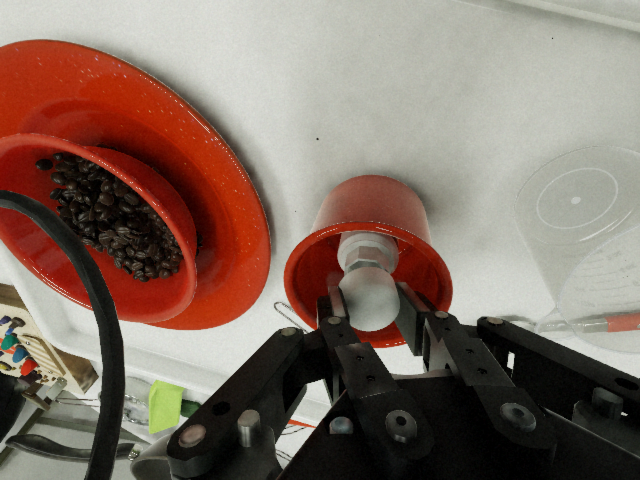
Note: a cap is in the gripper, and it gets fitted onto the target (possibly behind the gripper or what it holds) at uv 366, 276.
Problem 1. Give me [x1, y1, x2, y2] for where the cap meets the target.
[310, 220, 410, 320]
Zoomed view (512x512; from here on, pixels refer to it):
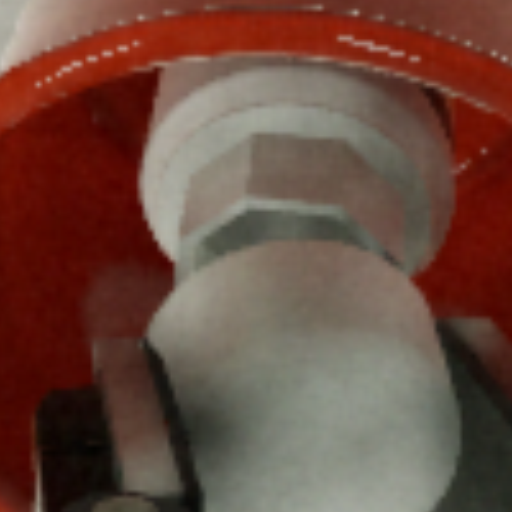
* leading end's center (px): (286, 366)
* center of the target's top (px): (287, 289)
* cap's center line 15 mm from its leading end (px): (316, 460)
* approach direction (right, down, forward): [0.19, -0.56, 0.81]
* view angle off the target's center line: 41°
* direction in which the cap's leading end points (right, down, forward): [-0.06, -0.46, 0.88]
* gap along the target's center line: 10.8 mm
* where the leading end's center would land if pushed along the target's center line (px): (293, 299)

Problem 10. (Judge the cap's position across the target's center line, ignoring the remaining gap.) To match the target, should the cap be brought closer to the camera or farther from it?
Closer

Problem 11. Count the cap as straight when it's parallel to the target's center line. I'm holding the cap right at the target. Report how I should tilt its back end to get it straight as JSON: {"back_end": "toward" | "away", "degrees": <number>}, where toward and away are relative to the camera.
{"back_end": "away", "degrees": 7}

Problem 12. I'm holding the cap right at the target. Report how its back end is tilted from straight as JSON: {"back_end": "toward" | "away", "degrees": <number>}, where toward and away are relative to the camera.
{"back_end": "toward", "degrees": 7}

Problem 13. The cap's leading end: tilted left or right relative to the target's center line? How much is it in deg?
left, 14°

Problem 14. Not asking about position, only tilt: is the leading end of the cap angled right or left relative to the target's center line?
left
